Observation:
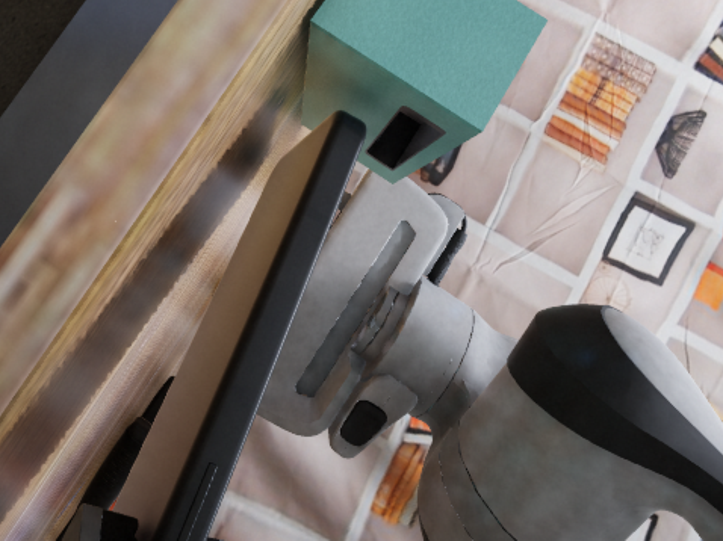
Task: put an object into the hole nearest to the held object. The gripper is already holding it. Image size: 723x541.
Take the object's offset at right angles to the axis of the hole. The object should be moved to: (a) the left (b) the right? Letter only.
b

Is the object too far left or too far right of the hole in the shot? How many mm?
Left, 26 mm

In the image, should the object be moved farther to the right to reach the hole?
Yes

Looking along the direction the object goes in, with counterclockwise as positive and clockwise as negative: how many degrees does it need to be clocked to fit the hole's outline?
12°

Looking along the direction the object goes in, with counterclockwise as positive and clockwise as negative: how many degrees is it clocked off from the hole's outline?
-12°

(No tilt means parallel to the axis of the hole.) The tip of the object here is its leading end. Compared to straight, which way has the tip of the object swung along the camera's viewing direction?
Away from the camera

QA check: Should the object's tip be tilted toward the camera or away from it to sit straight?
The tip should be tilted 12° toward the camera.

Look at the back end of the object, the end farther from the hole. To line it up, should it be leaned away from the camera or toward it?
Away

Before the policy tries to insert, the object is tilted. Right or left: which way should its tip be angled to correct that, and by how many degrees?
Right, 10 degrees

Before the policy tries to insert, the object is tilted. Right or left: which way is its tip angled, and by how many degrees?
Left, 10 degrees

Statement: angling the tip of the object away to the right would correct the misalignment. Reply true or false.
true
